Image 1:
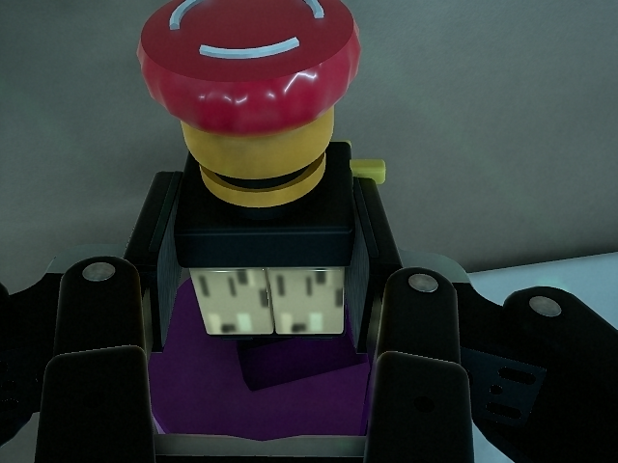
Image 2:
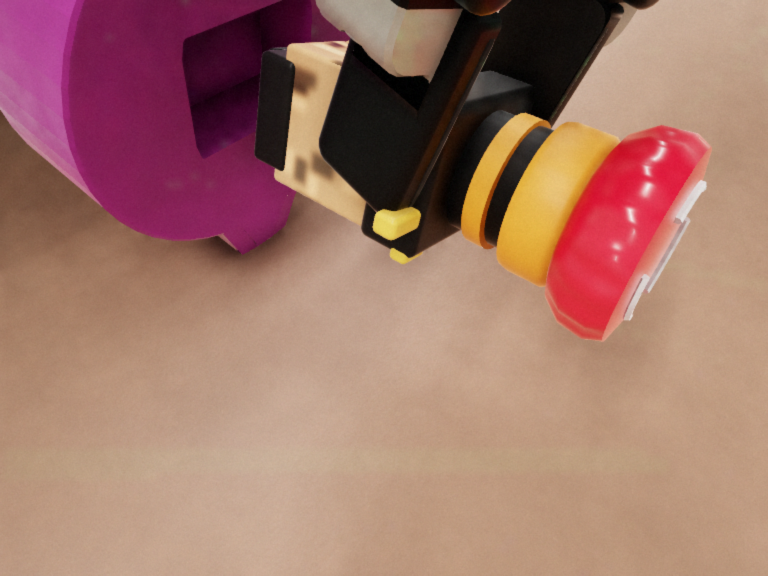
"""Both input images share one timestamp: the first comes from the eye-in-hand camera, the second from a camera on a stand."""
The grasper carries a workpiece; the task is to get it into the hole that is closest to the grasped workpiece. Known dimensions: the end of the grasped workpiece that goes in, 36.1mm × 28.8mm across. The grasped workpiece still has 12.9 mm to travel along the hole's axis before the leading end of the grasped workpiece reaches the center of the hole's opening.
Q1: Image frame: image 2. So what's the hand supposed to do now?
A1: Tilt the workpiece's back end 6.0° toward the bottom of the picture and 3.8° to the far side, pivoting on its leading end. Roll it 16.7° counterclockwise, as seen from its back end. Move the workpiece 2.8 mm toward the bottom of the picture and 4.3 mm to the near side. Then guide it straight in.
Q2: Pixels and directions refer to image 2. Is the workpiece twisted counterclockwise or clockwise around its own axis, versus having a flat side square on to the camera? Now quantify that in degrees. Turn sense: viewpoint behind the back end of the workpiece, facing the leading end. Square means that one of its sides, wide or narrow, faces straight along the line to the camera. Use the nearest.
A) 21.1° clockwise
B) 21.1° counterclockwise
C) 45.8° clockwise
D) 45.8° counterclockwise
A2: B
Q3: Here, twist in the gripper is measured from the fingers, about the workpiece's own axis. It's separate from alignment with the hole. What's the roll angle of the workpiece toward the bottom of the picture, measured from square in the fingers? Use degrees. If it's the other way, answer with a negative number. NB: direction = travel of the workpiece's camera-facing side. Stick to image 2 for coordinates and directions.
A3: -2.6
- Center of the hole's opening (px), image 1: (300,335)
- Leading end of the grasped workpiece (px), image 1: (279,306)
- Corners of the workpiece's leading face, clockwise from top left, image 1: (220,274), (342,273), (344,341), (210,341)
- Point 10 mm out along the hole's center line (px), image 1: (298,311)
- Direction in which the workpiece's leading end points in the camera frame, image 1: [0.03, 0.69, 0.72]
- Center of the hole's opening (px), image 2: (254,76)
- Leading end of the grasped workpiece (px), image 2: (309,95)
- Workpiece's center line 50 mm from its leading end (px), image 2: (496,178)
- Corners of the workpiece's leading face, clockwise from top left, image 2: (256,47), (365,41), (349,132), (248,156)
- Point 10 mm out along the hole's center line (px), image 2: (285,95)
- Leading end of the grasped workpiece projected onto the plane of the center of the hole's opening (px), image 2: (271,71)
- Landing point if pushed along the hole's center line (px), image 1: (282,337)
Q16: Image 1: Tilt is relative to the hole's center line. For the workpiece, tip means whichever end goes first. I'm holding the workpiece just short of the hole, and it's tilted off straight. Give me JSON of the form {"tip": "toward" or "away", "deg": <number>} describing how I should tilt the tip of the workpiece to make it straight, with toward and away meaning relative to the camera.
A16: {"tip": "toward", "deg": 7.1}
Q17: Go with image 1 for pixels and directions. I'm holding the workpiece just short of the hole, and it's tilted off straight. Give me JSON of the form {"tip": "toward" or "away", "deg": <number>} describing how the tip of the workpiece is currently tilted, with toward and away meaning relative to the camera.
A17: {"tip": "away", "deg": 7.1}
